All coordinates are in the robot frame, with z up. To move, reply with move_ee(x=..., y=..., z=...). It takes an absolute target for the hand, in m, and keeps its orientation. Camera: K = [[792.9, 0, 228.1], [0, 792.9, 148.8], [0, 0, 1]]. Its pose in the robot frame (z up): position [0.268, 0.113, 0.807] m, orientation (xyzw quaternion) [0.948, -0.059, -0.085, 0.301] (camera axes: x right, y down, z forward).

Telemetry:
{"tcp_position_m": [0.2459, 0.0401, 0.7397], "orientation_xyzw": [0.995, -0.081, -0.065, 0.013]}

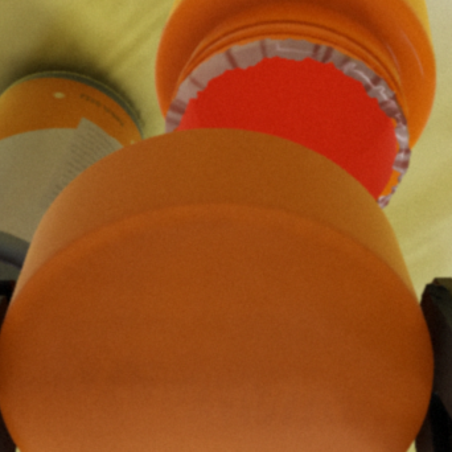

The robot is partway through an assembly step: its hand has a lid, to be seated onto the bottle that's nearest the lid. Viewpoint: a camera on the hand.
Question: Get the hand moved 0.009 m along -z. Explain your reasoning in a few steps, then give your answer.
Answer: Now at [0.2459, 0.0401, 0.7397]
Move by [0.0000, 0.0000, -0.0090]
x: 0.2459 + 0.0000 = 0.2459
y: 0.0401 + 0.0000 = 0.0401
z: 0.7397 - 0.0090 = 0.7307
So: move_ee(x=0.2459, y=0.0401, z=0.7307)

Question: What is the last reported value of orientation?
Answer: [0.995, -0.081, -0.065, 0.013]
